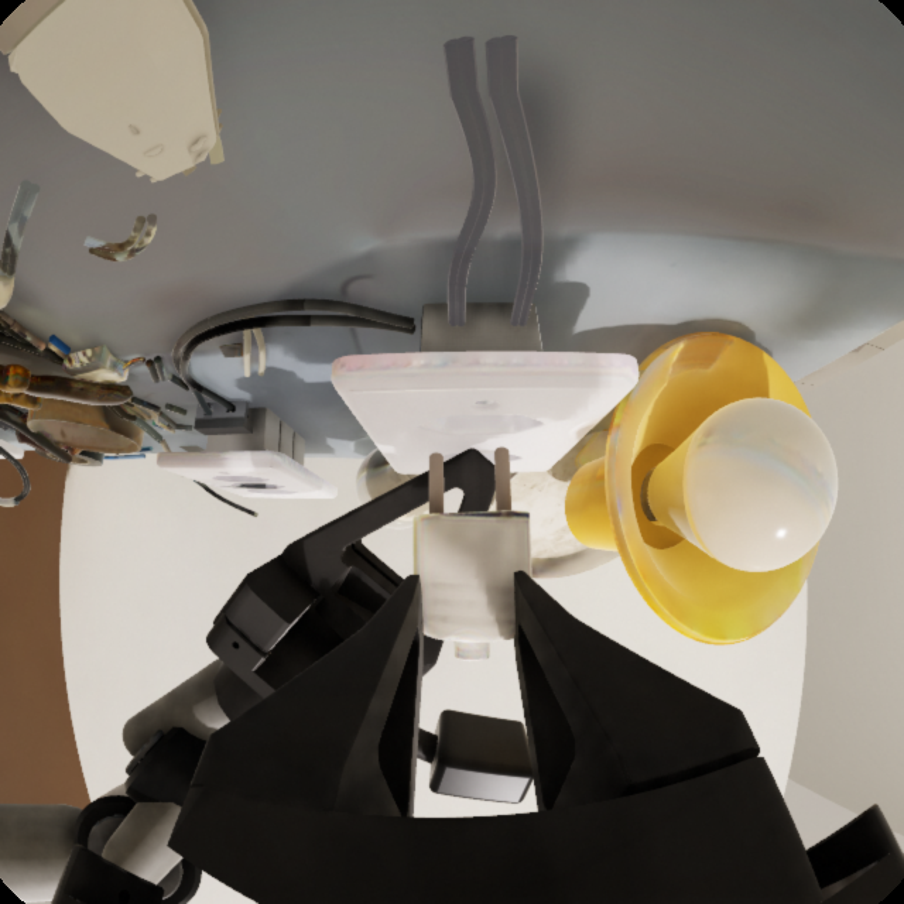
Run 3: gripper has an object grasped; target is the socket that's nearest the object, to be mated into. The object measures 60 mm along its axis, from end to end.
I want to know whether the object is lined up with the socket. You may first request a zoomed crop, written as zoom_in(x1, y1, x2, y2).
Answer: zoom_in(320, 400, 660, 740)
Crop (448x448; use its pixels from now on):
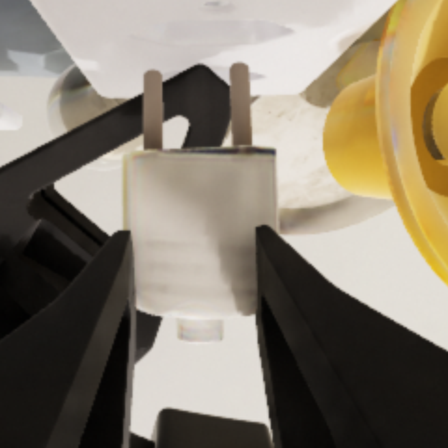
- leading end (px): [195, 66]
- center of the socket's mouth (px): [213, 34]
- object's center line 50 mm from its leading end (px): [199, 294]
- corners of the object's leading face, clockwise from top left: [141, 68], [246, 59], [249, 64], [147, 72]
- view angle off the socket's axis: 73 deg
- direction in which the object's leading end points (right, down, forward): [-0.01, -0.97, 0.24]
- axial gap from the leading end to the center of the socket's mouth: 8.4 mm
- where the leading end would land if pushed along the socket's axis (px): [194, 30]
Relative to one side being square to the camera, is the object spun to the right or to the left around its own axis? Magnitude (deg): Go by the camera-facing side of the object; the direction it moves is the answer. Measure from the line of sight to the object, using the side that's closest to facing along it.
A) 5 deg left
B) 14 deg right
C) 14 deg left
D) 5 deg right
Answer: C
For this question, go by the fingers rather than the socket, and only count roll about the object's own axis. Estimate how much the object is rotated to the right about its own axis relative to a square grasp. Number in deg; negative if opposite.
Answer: -16
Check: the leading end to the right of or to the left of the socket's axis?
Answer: left
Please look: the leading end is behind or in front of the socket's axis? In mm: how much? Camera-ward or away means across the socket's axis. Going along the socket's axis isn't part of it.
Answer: in front, 3.3 mm
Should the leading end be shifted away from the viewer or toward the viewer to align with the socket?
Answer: away
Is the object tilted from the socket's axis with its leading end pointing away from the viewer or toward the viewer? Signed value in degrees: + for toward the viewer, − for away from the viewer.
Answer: 0
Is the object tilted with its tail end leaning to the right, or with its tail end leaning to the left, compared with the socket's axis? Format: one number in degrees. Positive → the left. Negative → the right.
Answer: 0
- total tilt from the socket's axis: 0 deg
